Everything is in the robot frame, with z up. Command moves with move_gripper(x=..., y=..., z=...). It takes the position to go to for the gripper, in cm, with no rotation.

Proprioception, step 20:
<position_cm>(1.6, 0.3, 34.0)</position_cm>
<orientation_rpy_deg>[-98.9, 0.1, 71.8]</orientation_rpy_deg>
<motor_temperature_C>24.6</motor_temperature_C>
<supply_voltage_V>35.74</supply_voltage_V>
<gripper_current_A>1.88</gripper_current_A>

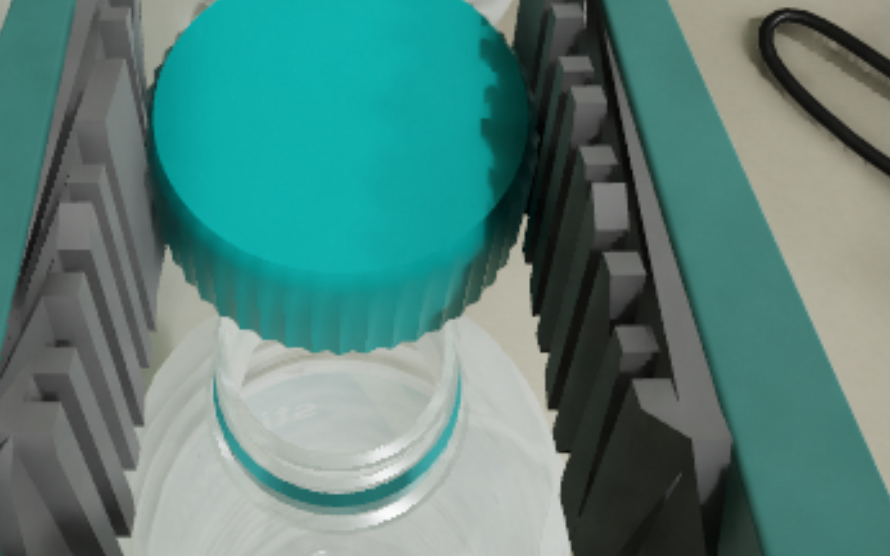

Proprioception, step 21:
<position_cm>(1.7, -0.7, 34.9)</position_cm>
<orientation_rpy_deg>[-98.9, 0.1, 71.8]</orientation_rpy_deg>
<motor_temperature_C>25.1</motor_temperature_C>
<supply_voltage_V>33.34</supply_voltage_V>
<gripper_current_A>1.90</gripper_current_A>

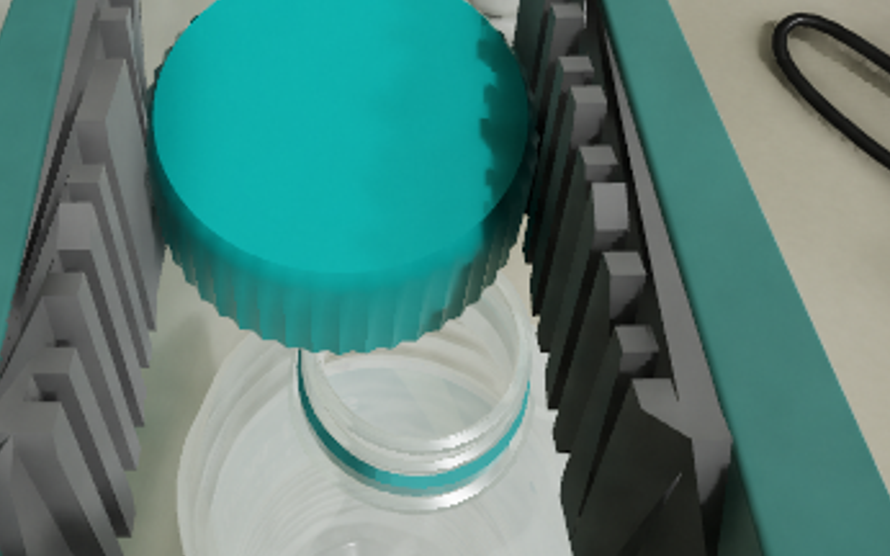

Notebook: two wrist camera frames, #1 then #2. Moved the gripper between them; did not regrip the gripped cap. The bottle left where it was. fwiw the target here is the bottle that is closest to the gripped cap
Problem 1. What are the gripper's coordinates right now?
(1.7, -0.7, 34.9)
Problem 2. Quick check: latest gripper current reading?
1.90 A
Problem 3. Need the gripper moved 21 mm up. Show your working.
Now at (1.7, -0.7, 34.9)
Move by (0.0, 0.0, 2.1)
x: 1.7 + 0.0 = 1.7
y: -0.7 + 0.0 = -0.7
z: 34.9 + 2.1 = 37.0
Final answer: move_gripper(x=1.7, y=-0.7, z=37.0)
